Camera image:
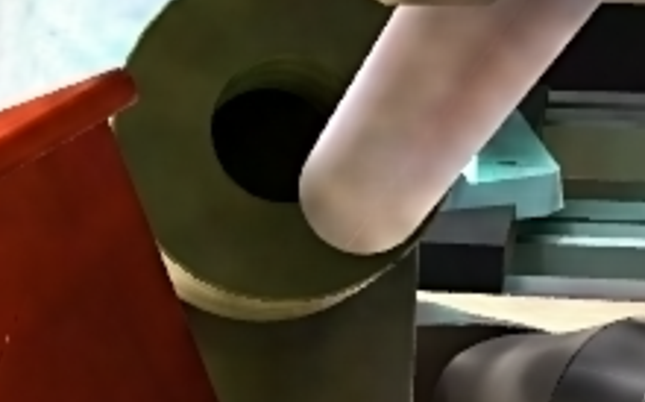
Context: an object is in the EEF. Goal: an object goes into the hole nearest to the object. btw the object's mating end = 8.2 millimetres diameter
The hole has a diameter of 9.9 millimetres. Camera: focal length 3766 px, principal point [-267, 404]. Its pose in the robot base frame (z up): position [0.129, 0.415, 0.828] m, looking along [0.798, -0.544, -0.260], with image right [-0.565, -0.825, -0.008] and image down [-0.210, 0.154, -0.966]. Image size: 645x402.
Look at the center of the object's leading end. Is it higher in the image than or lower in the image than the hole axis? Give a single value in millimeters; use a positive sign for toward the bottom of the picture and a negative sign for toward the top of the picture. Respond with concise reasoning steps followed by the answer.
Leading end at [362, 192], hole at [286, 128]
Gap along the axis ≈ 7.6 mm
Pushed straight in, it lands at [352, 201]
Its miss has a component of 74.0 px toward the bottom of the picture
Scale that way ≈ 15.14 px/mm
Offset = 74.0 / 15.14 = 4.9 mm
So: 4.9

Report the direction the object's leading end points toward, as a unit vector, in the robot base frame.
[0.74, -0.55, -0.38]

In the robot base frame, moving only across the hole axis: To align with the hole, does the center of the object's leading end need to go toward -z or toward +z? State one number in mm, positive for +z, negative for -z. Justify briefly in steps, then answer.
Move to the right ≈ -4.3 mm, along [-0.63, -0.78, 0.01]
Move toward the bottom of the picture ≈ -4.9 mm, along [-0.23, 0.17, -0.96]
z: -4.3 × 0.01 + -4.9 × -0.96 = 4.7 mm
So: 4.7

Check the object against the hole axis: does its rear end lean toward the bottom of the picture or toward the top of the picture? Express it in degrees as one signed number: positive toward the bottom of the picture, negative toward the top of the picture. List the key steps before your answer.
Leading end at [362, 192]
50 mm back along its center line: [491, 8]
If it were straight, that would be at [446, 111]
The difference has a component of 103.4 px toward the top of the picture
At about 19.68 px/mm, that's 103.4 / 19.68 = 5.3 mm
Its rear end leans asin(5.3 / 50) = 6° that way, so its leading end points toward the bottom of the picture
So: -6

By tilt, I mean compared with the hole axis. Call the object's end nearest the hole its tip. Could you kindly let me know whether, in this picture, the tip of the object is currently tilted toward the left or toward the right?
The tip is tilted toward the left.

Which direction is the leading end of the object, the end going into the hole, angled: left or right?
left

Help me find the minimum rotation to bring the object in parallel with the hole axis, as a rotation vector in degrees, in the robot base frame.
[-4, -4, -2]

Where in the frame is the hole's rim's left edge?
[210, 128]

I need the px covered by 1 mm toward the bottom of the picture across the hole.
15.1

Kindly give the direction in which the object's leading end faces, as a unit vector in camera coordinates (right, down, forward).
[0.03, 0.13, 0.99]
